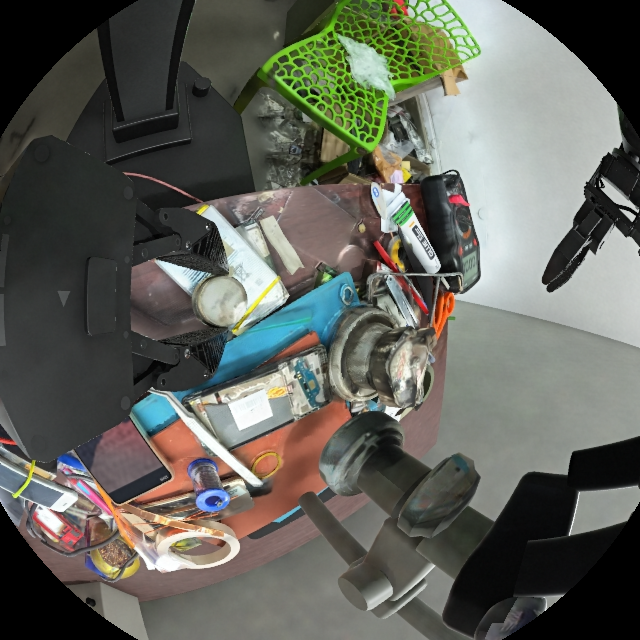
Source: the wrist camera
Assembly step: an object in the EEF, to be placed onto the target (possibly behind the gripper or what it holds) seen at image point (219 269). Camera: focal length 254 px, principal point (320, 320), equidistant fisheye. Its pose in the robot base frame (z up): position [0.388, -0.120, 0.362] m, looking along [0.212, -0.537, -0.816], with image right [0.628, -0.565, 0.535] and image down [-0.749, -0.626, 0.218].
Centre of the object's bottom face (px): (216, 301)
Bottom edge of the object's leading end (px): (220, 326)
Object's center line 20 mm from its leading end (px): (224, 301)
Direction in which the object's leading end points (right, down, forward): [-0.64, -0.06, 0.77]
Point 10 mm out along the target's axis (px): (221, 269)
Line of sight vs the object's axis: 16.5 degrees
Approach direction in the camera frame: [-0.53, -0.22, 0.82]
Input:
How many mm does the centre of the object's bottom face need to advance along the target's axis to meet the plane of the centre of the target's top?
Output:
Hard to tell when looking along the axis: about 5 to 28 mm. A side view would help.
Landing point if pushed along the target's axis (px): (214, 299)
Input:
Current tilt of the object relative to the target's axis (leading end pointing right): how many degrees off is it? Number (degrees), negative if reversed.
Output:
-7.8
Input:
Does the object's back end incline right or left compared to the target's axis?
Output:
Right
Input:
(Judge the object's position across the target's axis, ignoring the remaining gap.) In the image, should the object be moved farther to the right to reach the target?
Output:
Yes
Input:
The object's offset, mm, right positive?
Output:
-6 mm
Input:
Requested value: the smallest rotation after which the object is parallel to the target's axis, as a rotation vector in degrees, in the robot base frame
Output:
[1, -11, 0]
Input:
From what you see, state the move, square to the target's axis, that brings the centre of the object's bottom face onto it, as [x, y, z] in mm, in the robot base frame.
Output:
[21.4, 14.2, 0.0]
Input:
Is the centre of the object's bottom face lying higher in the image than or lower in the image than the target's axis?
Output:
Lower
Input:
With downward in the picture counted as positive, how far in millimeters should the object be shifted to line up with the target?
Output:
-25 mm
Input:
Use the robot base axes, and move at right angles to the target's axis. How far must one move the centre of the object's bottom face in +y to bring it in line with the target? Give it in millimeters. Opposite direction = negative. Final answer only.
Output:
14
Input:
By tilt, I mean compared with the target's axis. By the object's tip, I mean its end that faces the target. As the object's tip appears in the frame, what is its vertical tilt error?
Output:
Tip tilted down
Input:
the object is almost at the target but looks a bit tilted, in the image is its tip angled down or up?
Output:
its tip is angled down.
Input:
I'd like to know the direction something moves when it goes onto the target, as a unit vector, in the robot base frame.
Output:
[0.00, 0.00, -1.00]
